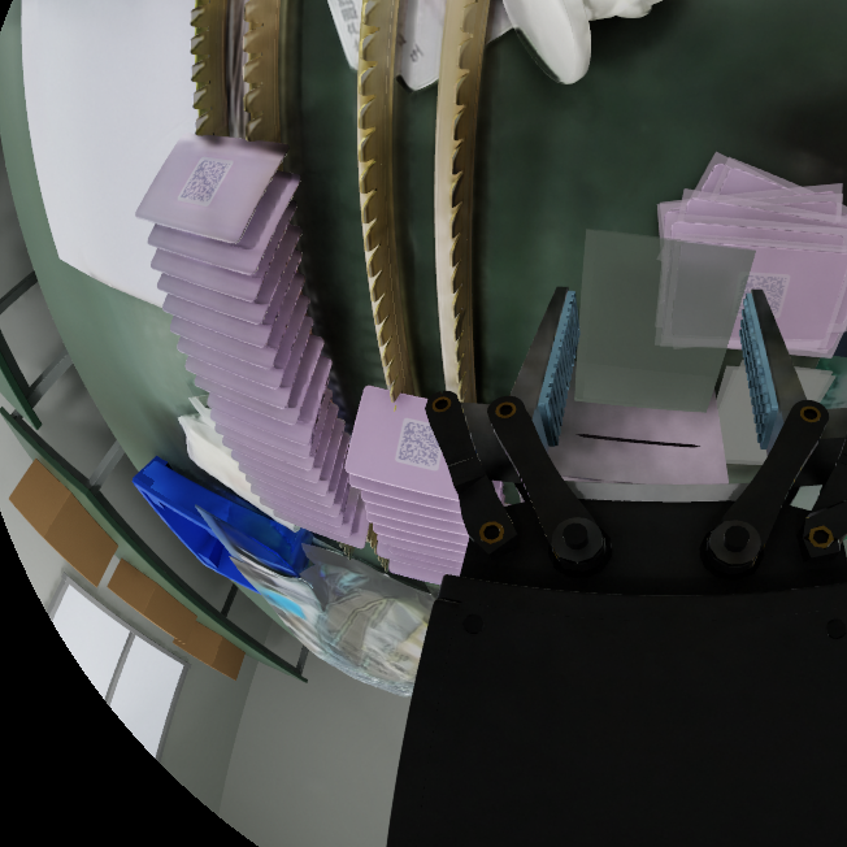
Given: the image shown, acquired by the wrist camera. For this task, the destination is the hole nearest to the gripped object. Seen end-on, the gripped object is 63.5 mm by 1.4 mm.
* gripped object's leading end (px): (641, 407)
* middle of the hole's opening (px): (638, 441)
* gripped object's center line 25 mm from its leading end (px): (648, 370)
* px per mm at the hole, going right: 2.0
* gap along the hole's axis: 25.0 mm
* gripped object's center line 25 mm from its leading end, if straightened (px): (648, 368)
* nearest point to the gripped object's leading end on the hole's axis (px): (645, 408)
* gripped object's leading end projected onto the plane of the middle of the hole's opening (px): (634, 440)
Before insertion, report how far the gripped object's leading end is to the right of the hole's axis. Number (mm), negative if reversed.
-2.3
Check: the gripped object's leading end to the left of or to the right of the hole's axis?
left
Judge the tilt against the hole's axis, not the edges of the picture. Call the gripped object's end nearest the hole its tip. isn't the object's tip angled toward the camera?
no
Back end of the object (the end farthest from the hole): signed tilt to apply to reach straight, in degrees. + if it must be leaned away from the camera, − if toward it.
2°
